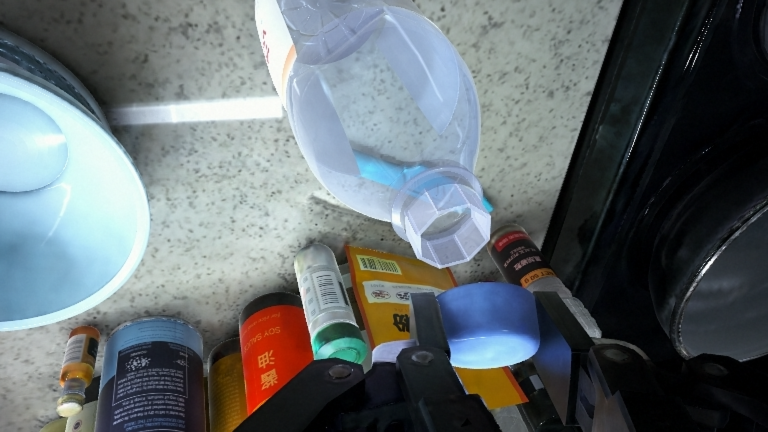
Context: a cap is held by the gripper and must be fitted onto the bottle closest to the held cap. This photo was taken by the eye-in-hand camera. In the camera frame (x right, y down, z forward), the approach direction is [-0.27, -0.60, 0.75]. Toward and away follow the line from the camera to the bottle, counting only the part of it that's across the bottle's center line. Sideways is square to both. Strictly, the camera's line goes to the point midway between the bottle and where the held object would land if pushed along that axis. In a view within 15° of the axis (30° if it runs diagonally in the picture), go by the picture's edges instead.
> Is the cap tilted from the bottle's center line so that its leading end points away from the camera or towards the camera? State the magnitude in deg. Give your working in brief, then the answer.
If it were straight, the cap would be seen about 54° from end-on
It's seen about 66° from end-on
Its back end leans 66 - 54 = 12° away from the camera, so its leading end points towards the camera
Final answer: Towards, 12°
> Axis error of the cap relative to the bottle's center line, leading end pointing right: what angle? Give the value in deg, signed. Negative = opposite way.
20
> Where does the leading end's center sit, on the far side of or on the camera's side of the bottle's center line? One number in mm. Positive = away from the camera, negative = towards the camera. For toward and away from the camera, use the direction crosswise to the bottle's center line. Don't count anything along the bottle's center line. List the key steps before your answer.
Leading end at (481,304), bottle at (454,237)
Gap along the axis ≈ 19.6 mm
Pushed straight on, it lands at (457,262)
Its miss has a component of 23.4 px away from the camera
Scale that way ≈ 2.09 px/mm
Offset = 23.4 / 2.09 = 11.2 mm
Final answer: 11.2
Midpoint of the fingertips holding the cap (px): (481,319)
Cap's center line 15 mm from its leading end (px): (486,352)
